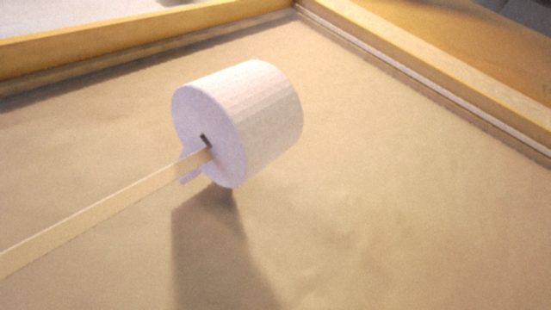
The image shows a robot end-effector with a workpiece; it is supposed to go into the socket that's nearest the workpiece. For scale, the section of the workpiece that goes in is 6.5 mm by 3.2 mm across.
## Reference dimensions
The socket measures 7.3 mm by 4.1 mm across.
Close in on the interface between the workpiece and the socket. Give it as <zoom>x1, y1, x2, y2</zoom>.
<zoom>150, 110, 250, 210</zoom>
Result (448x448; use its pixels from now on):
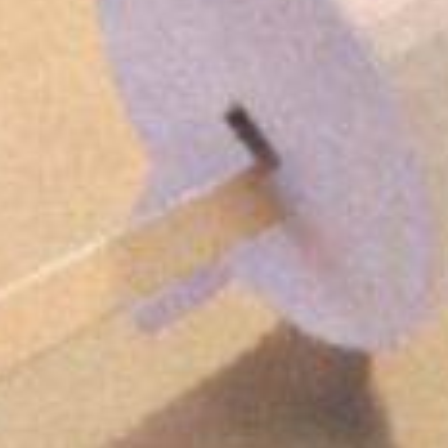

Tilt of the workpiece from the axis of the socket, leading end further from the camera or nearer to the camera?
Further

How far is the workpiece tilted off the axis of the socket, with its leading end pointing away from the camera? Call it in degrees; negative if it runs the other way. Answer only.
8

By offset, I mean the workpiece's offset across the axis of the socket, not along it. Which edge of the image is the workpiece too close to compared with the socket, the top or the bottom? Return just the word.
bottom

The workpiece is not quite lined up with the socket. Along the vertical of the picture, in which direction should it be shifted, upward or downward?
Upward

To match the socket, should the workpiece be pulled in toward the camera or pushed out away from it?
Pulled in

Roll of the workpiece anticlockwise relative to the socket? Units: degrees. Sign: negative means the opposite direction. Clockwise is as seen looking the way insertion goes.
-10

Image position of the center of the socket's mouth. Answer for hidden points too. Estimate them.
(252, 138)

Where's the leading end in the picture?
(264, 191)

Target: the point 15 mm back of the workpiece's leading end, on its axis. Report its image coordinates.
(135, 265)

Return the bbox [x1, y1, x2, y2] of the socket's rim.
[222, 97, 283, 178]

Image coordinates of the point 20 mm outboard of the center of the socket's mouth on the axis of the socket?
(59, 247)

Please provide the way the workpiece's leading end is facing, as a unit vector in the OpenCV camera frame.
[0.56, -0.43, 0.71]

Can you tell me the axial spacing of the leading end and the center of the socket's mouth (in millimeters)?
0.5

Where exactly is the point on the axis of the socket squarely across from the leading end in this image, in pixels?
(248, 140)

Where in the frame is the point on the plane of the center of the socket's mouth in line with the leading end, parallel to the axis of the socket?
(268, 189)
